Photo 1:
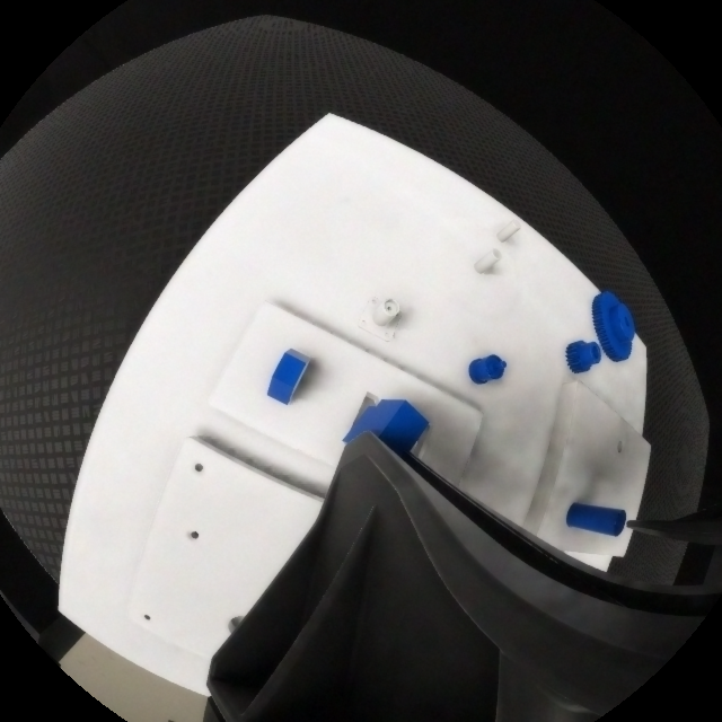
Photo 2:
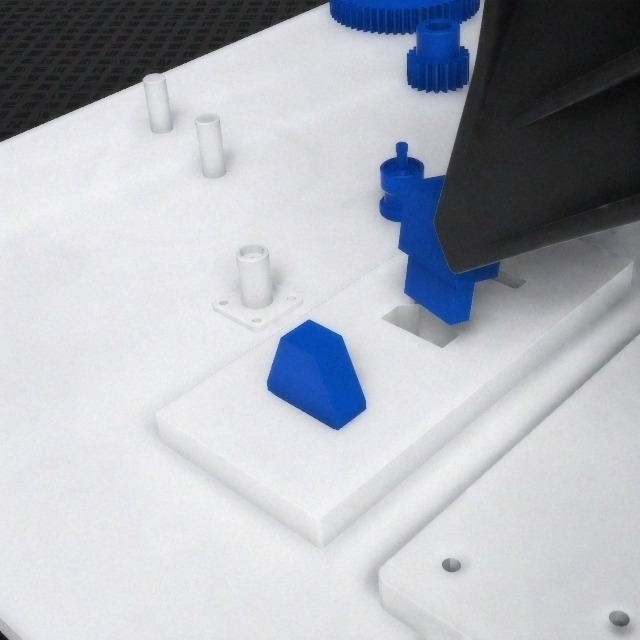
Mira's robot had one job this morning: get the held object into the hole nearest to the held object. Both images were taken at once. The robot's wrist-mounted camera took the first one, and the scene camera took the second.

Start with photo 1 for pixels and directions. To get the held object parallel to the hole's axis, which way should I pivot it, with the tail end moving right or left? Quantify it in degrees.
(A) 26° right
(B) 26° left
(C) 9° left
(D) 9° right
C
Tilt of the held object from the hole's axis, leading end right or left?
Left
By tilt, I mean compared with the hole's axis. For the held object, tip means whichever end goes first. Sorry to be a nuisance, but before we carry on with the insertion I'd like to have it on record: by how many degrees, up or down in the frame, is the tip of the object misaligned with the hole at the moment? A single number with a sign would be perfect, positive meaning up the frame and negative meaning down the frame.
+5°
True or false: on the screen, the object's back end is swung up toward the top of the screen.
False
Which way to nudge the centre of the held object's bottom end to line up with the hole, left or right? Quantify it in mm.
Right, 4.9 mm
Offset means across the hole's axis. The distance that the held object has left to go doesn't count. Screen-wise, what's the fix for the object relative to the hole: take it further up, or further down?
Take it further up on the screen.
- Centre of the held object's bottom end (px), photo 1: [363, 429]
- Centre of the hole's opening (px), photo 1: [369, 416]
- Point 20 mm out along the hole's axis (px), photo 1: [384, 415]
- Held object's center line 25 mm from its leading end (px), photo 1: [396, 438]
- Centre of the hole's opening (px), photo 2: [424, 322]
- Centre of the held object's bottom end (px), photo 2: [440, 304]
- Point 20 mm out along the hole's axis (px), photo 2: [423, 250]
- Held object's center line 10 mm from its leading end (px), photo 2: [446, 265]
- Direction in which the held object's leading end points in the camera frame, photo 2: [-0.07, 0.87, 0.48]
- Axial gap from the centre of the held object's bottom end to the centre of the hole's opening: 9.3 mm
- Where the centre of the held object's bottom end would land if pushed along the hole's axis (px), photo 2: [440, 337]
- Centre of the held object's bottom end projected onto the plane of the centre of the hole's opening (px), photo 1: [357, 429]
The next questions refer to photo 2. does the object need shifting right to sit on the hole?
no
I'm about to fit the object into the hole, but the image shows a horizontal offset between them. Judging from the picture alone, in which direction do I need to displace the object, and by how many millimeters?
Left, 3.8 mm.
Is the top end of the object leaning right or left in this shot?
Right.
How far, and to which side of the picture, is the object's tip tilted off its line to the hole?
7° to the left
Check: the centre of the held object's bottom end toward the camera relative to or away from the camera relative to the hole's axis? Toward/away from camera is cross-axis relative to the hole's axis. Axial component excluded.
Toward
